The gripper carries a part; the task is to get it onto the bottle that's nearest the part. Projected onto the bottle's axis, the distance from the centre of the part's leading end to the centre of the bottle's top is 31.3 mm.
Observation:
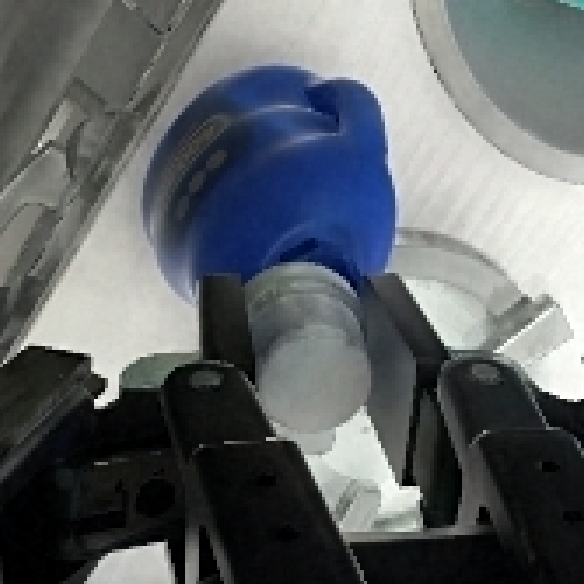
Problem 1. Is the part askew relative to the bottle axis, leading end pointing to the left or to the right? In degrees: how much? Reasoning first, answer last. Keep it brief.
Leading end at [294, 323]
20 mm back along its center line: [312, 374]
If it were straight, that would be at [323, 371]
The difference has a component of 10.4 px to the left
At about 5.91 px/mm, that's 10.4 / 5.91 = 1.8 mm
Its back end leans asin(1.8 / 20) = 5° that way, so its leading end points to the right
Answer: Right, 5°

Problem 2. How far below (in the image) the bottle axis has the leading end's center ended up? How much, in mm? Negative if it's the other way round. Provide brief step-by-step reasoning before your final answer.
Leading end at [294, 323], bottle at [321, 290]
Gap along the axis ≈ 31.3 mm
Pushed straight on, it lands at [259, 266]
Its miss has a component of 26.8 px toward the top of the picture
Scale that way ≈ 4.41 px/mm
Offset = 26.8 / 4.41 = 6.1 mm
Answer: -6.1

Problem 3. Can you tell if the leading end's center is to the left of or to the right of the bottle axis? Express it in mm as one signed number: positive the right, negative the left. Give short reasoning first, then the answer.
Leading end at [294, 323], bottle at [321, 290]
Gap along the axis ≈ 31.3 mm
Pushed straight on, it lands at [259, 266]
Its miss has a component of 63.4 px to the left
Scale that way ≈ 4.54 px/mm
Offset = 63.4 / 4.54 = 14.0 mm
Answer: -14.0
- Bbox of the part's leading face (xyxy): [226, 260, 360, 383]
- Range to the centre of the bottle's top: 21.2 cm
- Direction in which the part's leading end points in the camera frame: [-0.01, -0.32, 0.95]
